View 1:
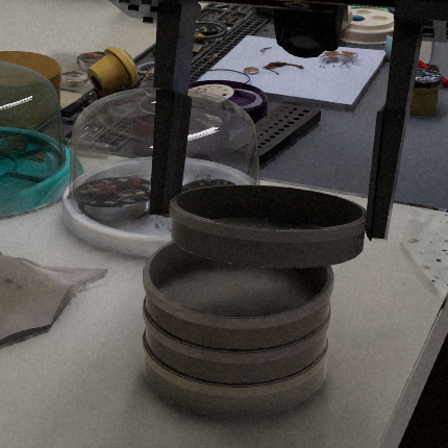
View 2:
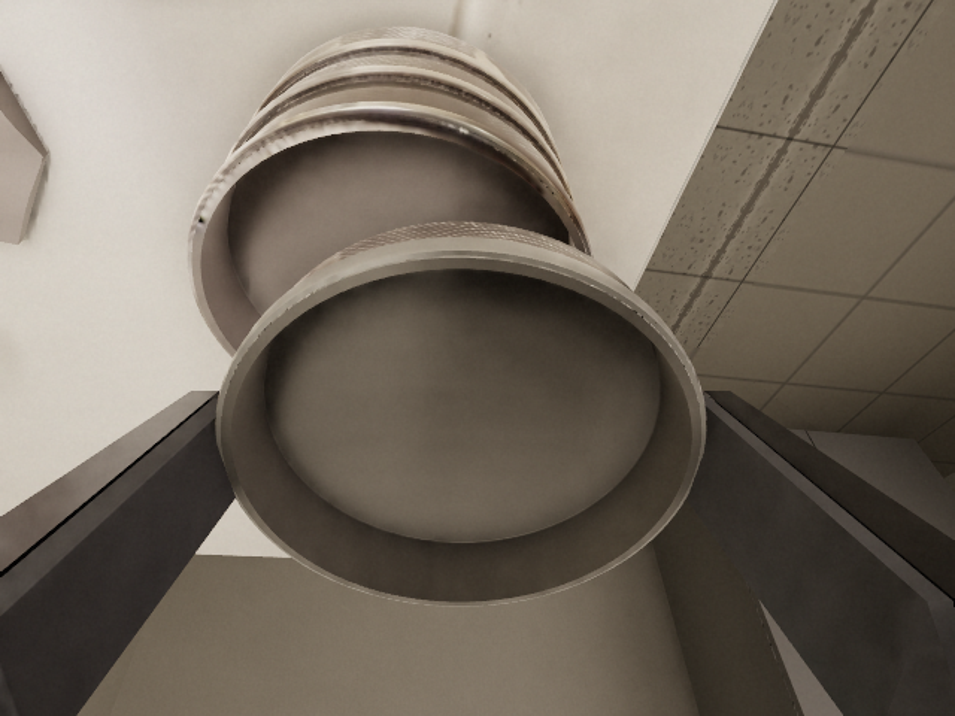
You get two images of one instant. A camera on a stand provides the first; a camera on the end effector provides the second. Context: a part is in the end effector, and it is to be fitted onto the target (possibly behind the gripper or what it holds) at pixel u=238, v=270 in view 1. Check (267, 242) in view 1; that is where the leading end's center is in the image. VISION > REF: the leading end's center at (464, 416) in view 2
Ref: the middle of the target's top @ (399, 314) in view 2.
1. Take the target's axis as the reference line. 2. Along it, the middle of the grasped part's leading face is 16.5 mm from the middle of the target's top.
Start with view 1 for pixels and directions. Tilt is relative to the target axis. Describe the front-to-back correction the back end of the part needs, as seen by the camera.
Leaning toward the camera
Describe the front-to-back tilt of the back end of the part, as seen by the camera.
Leaning away from the camera
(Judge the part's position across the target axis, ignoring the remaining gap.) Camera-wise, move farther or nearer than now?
Farther
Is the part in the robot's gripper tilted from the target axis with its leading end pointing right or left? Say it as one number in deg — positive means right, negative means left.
-1.7
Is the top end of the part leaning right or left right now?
Right
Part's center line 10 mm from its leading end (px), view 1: (269, 214)
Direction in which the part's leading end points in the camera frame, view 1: [-0.06, 0.97, 0.22]
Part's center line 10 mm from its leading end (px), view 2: (464, 460)
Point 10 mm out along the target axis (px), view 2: (394, 355)
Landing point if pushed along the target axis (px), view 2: (463, 345)
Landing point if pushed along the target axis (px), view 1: (265, 284)
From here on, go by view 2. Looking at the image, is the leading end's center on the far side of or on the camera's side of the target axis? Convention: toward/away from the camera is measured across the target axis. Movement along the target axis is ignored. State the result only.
Far side
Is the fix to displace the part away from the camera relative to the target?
No
